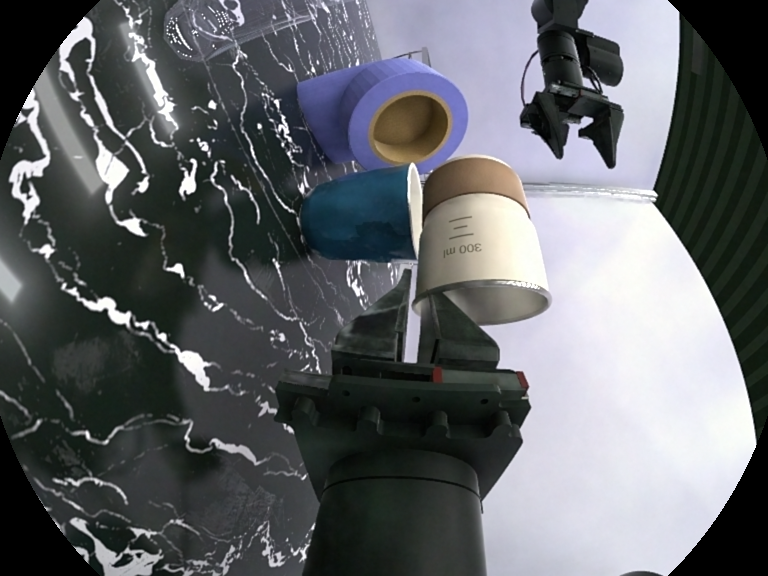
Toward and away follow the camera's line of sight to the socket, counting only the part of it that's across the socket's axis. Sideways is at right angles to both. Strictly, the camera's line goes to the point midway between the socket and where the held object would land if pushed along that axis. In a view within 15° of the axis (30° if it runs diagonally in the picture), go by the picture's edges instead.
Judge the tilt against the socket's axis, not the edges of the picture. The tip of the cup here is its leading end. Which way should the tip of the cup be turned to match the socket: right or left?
Left
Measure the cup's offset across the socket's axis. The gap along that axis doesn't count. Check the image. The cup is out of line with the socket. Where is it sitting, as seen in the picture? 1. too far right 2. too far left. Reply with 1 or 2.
1
